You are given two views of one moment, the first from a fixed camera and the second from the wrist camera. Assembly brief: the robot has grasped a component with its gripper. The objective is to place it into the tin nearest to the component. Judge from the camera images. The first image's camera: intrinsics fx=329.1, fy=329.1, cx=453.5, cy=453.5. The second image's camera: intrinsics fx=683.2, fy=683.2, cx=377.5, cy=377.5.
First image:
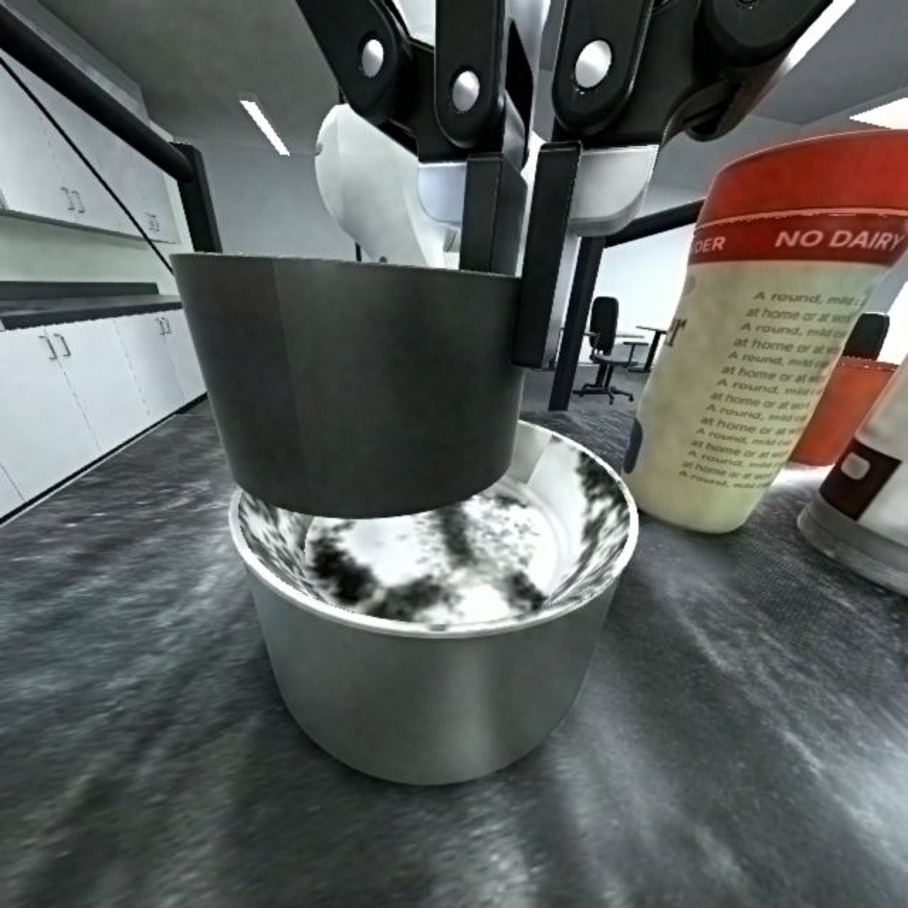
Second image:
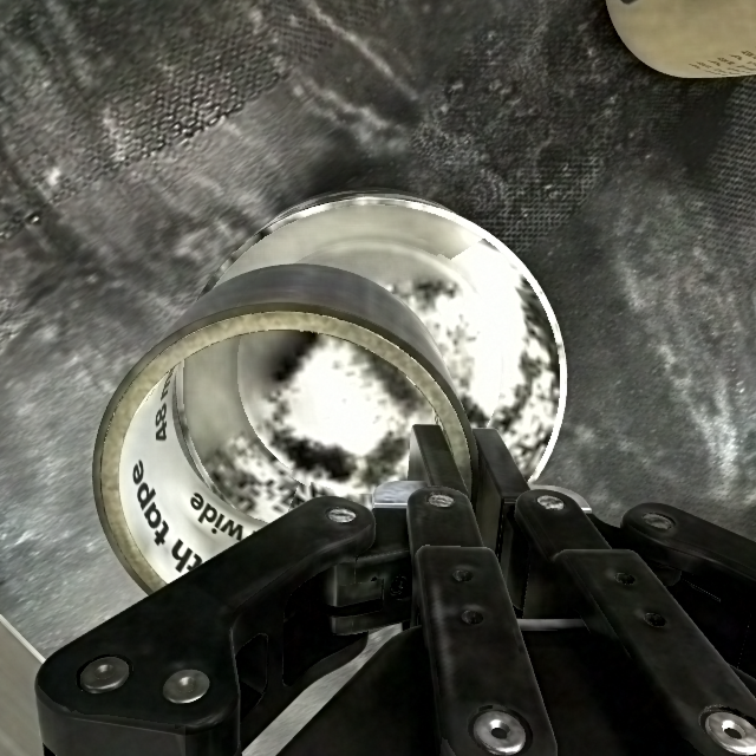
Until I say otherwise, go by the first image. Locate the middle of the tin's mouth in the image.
(440, 466)

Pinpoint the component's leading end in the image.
(382, 438)

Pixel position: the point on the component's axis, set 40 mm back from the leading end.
(375, 307)

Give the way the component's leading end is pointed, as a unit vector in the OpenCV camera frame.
[-0.05, 0.89, 0.45]

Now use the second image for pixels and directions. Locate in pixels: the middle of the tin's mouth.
(373, 398)

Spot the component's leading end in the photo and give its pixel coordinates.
(303, 413)

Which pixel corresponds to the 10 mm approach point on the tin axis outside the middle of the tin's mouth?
(374, 410)

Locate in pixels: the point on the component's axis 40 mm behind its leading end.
(292, 474)

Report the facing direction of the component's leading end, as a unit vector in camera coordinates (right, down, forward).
[-0.04, -0.32, 0.95]

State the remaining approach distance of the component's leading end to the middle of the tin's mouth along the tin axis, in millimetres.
6.4 mm

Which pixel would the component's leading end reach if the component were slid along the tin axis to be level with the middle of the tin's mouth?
(304, 405)

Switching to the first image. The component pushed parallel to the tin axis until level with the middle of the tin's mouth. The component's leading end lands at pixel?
(382, 455)

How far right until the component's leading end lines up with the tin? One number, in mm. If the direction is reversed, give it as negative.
19.3

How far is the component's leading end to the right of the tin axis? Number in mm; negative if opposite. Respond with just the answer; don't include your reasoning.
-19.3

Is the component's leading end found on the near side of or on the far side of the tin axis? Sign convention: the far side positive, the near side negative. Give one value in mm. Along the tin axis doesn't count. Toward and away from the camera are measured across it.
8.1

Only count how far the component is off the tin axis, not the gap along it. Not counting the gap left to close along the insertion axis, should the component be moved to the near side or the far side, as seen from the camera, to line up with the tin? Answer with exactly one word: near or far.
near

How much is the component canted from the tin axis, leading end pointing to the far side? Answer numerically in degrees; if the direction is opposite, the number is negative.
0

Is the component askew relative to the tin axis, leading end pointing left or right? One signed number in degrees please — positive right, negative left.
1
